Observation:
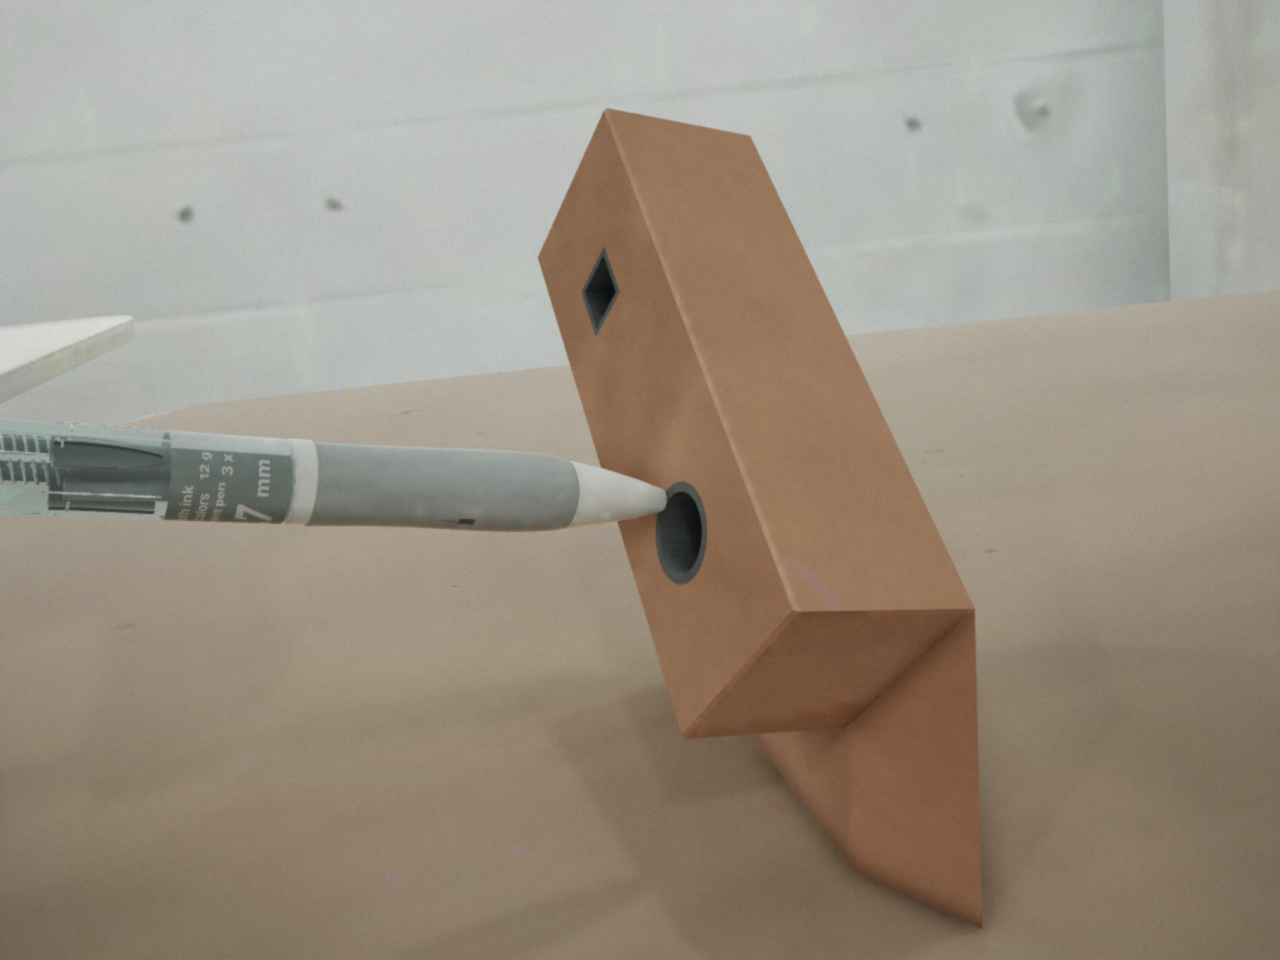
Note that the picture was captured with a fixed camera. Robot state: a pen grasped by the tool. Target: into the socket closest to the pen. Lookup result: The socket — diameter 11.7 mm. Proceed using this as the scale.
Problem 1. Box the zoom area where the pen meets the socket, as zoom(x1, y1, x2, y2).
zoom(370, 330, 760, 720)
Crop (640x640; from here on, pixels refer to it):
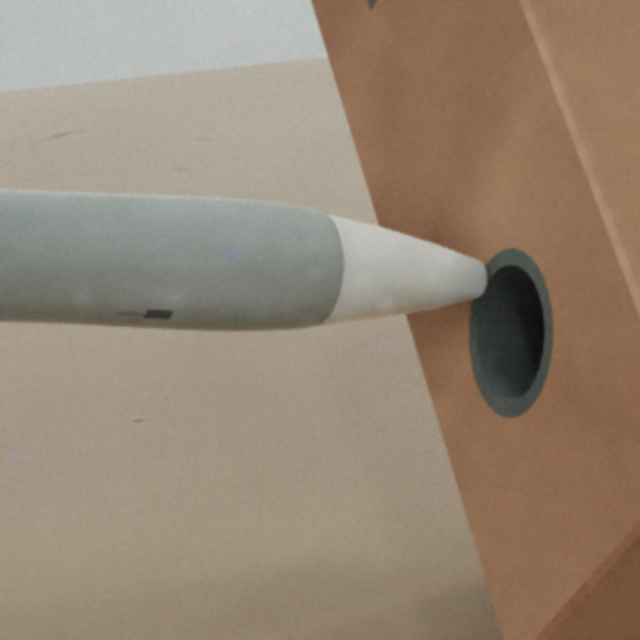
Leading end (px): (478, 279)
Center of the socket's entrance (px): (509, 332)
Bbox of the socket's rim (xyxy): [476, 265, 544, 400]
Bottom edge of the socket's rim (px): (507, 401)
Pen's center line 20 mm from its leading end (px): (270, 268)
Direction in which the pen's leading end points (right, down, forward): [0.87, 0.05, 0.48]

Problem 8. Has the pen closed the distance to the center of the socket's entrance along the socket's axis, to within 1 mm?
Yes
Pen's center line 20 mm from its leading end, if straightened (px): (267, 272)
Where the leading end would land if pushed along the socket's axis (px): (481, 279)
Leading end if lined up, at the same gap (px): (506, 332)

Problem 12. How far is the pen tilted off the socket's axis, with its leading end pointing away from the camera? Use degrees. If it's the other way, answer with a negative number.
+1.4

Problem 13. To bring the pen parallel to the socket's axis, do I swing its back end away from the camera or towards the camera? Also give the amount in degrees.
1.4° away

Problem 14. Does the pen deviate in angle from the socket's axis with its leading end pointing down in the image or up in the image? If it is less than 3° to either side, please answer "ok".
ok

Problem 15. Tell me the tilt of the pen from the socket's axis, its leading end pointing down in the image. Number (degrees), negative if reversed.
+1.0

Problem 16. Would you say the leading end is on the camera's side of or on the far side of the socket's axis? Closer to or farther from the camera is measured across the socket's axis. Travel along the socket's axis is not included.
Far side

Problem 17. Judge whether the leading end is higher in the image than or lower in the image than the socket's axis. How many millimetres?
4.6 mm higher

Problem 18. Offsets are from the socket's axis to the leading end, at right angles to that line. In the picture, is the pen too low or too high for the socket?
It's too high in the picture.
